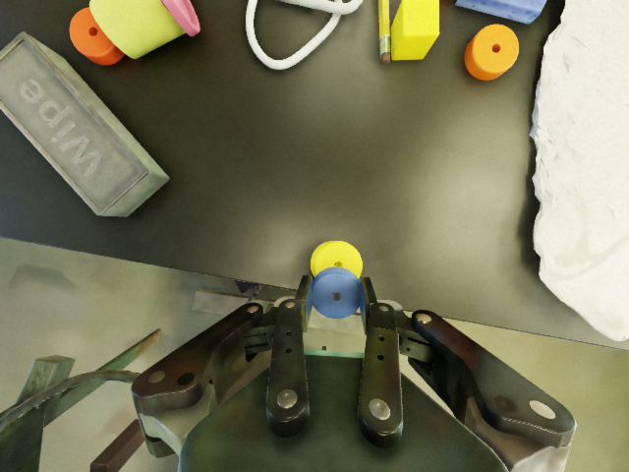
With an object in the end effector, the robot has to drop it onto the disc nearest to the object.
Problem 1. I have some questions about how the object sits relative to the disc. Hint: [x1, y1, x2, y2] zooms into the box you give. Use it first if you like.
[270, 210, 430, 370]
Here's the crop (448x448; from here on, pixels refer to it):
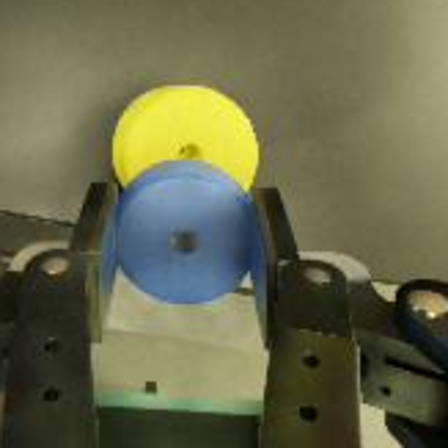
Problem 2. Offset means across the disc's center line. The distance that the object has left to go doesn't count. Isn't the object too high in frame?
No
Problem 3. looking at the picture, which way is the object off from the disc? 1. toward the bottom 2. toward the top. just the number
1
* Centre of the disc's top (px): (190, 156)
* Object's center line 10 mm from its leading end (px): (184, 240)
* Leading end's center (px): (184, 221)
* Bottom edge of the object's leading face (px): (183, 282)
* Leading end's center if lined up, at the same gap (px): (192, 159)
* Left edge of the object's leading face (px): (115, 218)
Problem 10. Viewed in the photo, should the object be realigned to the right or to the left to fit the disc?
Right
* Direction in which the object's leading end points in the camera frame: [0.09, -0.25, 0.96]
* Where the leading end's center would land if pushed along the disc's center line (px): (182, 216)
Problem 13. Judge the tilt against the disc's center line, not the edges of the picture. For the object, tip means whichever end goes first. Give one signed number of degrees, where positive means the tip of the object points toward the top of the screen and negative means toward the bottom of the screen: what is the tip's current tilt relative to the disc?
12
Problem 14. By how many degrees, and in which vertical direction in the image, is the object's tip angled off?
12° up
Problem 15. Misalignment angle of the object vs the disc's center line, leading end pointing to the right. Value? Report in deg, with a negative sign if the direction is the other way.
6
